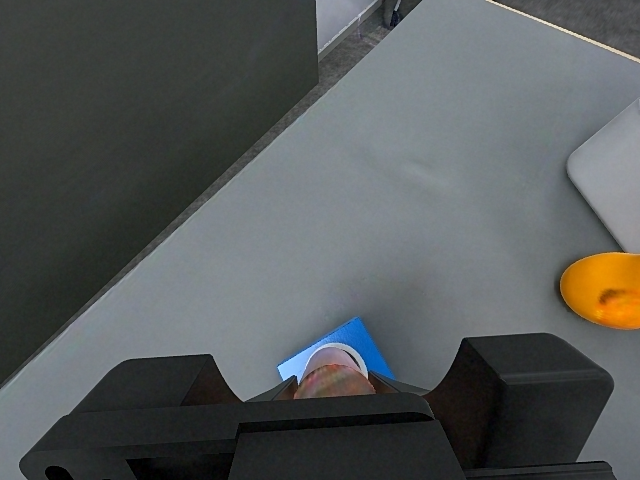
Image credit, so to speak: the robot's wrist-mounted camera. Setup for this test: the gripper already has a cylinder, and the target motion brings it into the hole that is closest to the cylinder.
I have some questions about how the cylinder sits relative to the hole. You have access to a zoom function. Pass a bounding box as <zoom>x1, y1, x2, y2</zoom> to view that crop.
<zoom>270, 320, 380, 430</zoom>
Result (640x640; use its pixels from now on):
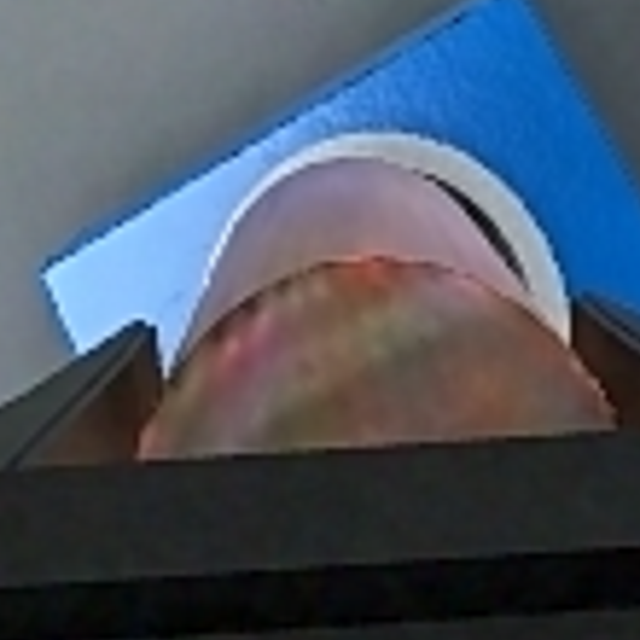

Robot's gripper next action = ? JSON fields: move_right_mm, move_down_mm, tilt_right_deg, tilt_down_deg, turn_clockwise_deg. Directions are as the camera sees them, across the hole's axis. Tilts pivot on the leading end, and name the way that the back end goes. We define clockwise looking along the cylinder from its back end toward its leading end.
{"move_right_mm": 4.2, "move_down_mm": 2.1, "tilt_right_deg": -1, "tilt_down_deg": 1, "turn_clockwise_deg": 0}
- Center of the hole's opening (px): (384, 333)
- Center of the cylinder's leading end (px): (355, 319)
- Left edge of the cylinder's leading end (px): (206, 319)
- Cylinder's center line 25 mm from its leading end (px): (360, 358)
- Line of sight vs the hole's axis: 12 degrees
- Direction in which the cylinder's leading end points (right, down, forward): [0.02, 0.33, 0.94]

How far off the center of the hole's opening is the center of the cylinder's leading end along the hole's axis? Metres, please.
Hard to tell from nearly end-on: probably 0.000 to 0.019 m. A look from the side would settle it.
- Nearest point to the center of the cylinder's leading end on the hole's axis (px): (384, 336)
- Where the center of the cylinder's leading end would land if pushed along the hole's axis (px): (355, 316)
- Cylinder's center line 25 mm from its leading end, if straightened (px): (358, 362)
